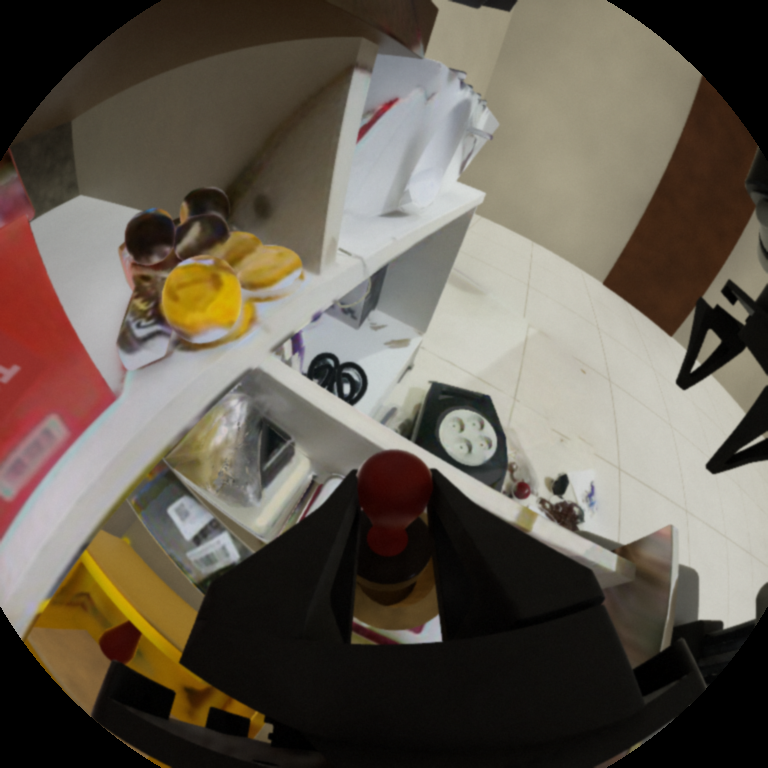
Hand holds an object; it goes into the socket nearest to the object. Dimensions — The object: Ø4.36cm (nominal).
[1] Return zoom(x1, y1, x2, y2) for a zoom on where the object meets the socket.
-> zoom(300, 420, 560, 680)
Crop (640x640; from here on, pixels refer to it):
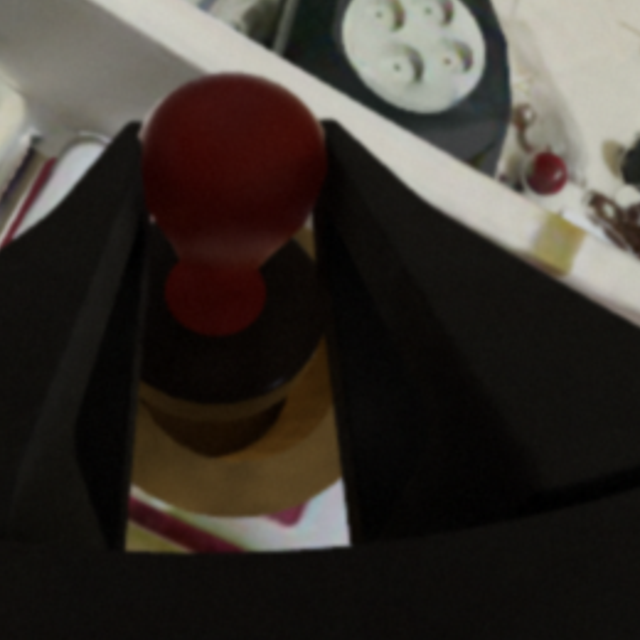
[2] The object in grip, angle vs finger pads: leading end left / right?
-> Left
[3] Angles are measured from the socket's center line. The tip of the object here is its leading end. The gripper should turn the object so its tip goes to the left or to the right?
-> So the tip goes to the left.
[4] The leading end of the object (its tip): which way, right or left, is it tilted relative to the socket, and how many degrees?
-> Right, 9°
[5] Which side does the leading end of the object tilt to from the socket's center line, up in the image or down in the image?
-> Down
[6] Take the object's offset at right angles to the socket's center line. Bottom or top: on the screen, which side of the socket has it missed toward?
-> top
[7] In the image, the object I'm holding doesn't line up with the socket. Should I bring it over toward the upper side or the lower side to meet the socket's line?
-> lower
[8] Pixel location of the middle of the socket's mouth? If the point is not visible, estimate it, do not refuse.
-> (240, 359)
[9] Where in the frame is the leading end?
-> (210, 325)
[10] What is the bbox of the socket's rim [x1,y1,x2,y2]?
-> [132, 259, 341, 461]
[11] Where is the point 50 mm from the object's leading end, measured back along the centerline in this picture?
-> (227, 199)
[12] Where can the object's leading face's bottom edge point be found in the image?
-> (212, 423)
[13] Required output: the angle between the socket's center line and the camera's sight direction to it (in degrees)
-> 16 degrees
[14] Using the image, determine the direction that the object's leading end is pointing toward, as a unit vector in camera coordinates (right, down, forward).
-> [-0.05, 0.82, 0.58]
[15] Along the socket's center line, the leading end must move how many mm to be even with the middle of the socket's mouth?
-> 8.9 mm
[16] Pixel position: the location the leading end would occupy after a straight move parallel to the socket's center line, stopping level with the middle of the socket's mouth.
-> (202, 331)
